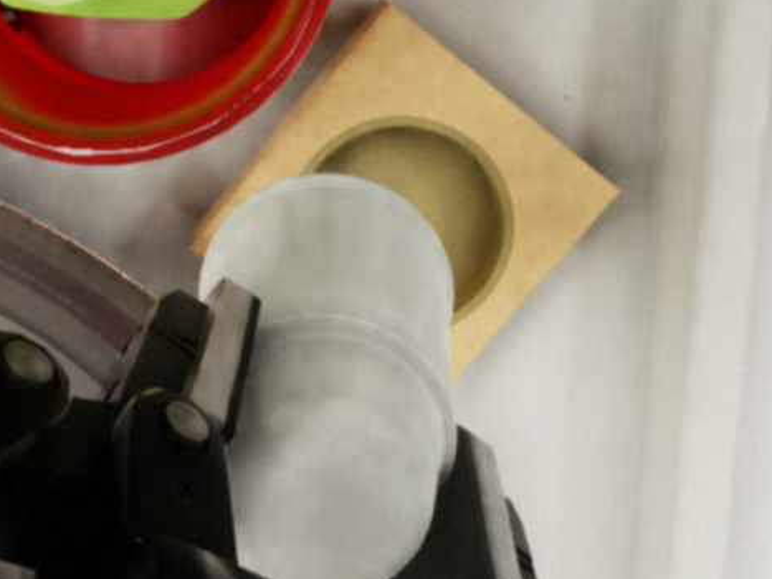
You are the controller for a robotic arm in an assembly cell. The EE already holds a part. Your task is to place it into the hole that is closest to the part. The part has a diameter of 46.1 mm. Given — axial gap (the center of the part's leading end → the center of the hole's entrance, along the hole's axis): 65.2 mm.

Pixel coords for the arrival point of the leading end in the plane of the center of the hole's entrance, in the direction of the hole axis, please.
[313, 209]
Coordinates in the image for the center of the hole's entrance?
[399, 229]
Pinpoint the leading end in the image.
[325, 291]
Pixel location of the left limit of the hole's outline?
[295, 228]
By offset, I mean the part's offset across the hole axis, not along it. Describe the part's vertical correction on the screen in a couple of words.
Move it down
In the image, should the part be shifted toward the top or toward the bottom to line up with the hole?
Toward the bottom
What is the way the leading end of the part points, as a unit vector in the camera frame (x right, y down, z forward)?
[0.07, -0.26, 0.96]
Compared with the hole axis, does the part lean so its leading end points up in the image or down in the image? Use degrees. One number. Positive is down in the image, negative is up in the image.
-6
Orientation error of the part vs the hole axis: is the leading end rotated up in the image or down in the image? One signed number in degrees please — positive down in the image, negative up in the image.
-6
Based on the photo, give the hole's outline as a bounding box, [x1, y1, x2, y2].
[295, 126, 503, 328]
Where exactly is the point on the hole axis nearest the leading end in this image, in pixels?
[438, 317]
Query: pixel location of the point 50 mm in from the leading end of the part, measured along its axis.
[321, 435]
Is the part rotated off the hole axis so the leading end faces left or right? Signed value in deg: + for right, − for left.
+3
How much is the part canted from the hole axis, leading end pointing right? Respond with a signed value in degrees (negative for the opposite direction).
+3
